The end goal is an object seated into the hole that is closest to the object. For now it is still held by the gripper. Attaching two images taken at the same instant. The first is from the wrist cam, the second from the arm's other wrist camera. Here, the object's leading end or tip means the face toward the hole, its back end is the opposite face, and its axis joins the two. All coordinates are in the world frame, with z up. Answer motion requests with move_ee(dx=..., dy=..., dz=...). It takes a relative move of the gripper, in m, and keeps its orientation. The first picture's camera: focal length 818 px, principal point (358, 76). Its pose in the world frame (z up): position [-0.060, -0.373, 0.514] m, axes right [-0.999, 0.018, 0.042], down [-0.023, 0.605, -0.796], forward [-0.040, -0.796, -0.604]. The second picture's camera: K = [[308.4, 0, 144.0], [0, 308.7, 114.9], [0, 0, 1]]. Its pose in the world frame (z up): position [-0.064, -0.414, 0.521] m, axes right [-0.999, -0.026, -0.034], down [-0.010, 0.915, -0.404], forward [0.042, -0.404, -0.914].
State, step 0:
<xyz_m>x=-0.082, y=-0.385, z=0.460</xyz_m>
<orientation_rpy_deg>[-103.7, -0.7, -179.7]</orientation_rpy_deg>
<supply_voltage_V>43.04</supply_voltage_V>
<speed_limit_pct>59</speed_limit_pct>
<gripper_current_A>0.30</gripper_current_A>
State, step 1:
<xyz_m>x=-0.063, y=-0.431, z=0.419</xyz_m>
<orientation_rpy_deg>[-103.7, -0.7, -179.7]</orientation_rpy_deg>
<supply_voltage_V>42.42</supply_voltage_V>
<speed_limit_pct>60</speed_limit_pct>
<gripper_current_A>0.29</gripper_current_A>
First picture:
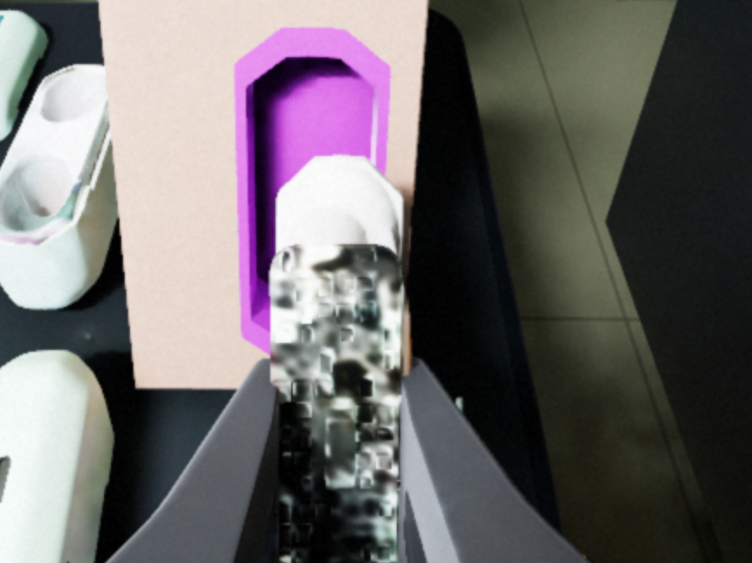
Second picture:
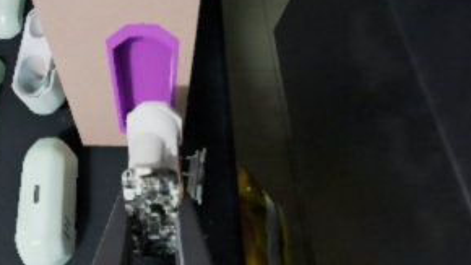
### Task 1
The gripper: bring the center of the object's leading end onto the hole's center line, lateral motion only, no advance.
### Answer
move_ee(dx=0.005, dy=0.000, dz=0.000)

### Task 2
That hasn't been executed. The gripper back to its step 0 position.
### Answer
move_ee(dx=-0.019, dy=0.046, dz=0.041)
